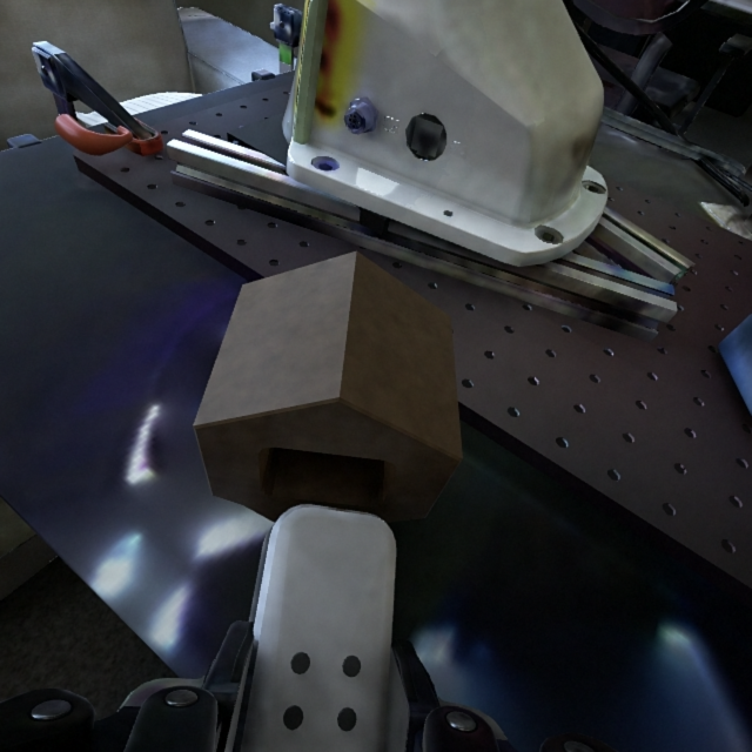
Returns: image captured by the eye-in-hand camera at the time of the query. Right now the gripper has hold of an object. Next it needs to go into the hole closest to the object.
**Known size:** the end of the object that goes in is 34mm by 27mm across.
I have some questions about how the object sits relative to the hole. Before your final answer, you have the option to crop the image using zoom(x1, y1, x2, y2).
zoom(120, 332, 540, 752)
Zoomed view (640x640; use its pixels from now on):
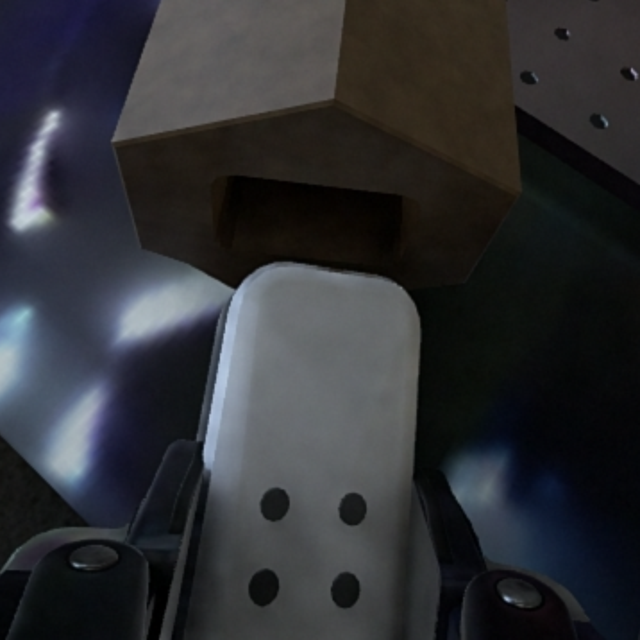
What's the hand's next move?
Tilt the object's back end 11° closer to the camera, pivoting on its leading end. Twist it 10° counterclockwise, as seen from its back end. Shift the object 3 mm left and 6 mm closer to the camera. Then guide it straight in.
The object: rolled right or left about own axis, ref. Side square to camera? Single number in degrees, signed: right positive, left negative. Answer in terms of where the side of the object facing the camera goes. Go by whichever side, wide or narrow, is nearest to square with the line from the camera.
+12
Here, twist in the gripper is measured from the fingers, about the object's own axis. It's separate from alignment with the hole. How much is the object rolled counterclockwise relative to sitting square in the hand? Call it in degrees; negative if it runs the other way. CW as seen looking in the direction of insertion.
-10
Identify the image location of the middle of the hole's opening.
(312, 224)
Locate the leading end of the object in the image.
(322, 277)
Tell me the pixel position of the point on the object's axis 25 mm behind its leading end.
(304, 424)
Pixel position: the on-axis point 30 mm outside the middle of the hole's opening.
(291, 393)
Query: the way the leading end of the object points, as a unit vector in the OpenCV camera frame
[0.08, -0.88, 0.47]
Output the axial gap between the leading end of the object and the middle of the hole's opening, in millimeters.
8
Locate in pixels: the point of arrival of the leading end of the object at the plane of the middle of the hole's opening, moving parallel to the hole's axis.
(326, 240)
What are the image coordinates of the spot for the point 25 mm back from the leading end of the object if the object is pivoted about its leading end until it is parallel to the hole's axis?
(306, 421)
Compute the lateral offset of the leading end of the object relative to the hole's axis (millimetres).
7
